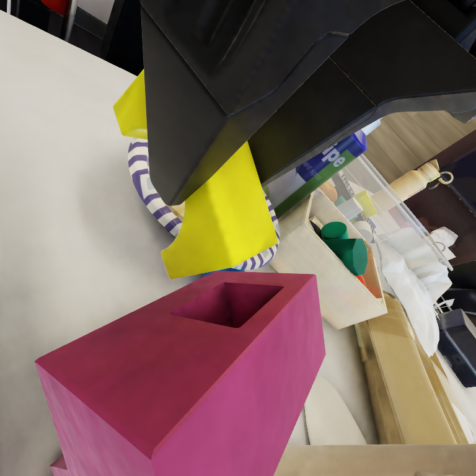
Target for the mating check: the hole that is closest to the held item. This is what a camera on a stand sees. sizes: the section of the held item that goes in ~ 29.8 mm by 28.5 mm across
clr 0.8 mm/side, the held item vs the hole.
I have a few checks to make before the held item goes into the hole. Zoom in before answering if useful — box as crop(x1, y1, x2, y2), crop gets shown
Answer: crop(100, 150, 370, 420)
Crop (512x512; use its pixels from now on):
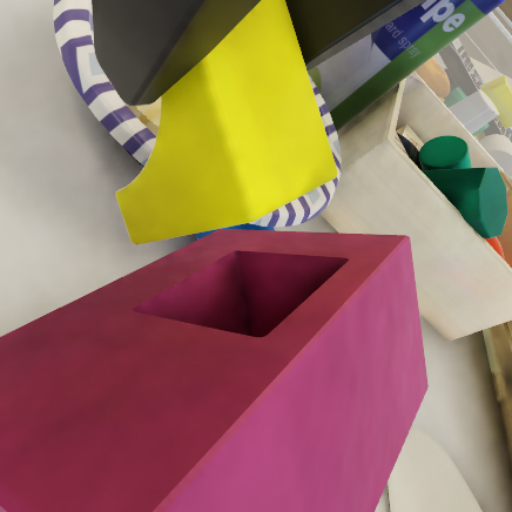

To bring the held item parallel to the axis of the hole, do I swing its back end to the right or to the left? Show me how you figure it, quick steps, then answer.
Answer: Leading end at (240, 210)
20 mm back along its center line: (207, 106)
If it were straight, that would be at (221, 102)
The difference has a component of 14.8 px to the left
At about 5.56 px/mm, that's 14.8 / 5.56 = 2.7 mm
Its back end leans asin(2.7 / 20) = 8° that way, so its leading end points to the right
=> Right

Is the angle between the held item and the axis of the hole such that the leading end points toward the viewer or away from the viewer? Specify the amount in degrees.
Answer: Toward, 6°

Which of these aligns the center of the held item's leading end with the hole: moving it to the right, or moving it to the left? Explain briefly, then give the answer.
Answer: Leading end at (240, 210), hole at (245, 283)
Gap along the axis ≈ 14.4 mm
Pushed straight in, it lands at (253, 284)
Its miss has a component of 7.8 px to the right
Scale that way ≈ 5.29 px/mm
Offset = 7.8 / 5.29 = 1.5 mm
=> Left

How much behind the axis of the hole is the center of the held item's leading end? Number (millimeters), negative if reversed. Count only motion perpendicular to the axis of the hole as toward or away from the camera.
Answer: -1.2

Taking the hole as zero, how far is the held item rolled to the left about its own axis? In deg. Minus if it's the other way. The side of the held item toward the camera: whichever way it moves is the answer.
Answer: -1

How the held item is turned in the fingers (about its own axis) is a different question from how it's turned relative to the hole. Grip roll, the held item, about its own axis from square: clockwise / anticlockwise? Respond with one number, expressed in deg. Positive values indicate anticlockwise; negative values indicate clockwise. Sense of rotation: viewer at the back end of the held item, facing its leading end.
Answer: +1
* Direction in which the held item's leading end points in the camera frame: [0.30, 0.95, 0.03]
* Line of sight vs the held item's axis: 84°
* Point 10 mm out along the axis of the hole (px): (236, 233)
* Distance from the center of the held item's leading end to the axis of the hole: 1.9 mm
